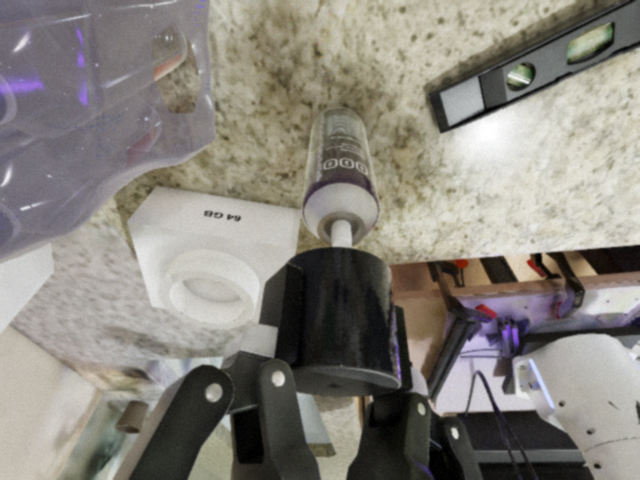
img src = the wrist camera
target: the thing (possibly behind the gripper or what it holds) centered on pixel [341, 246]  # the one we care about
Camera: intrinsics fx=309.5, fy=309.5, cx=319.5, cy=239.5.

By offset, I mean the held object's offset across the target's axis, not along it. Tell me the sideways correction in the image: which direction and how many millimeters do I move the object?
Right, 3 mm
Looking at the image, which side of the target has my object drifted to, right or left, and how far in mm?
Left, 3 mm
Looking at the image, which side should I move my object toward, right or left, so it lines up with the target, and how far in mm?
Right, 3 mm
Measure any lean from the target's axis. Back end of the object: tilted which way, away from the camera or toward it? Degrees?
Away from the camera, 13°
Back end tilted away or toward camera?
away
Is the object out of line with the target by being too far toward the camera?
Yes
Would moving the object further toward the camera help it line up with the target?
No
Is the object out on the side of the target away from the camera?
No
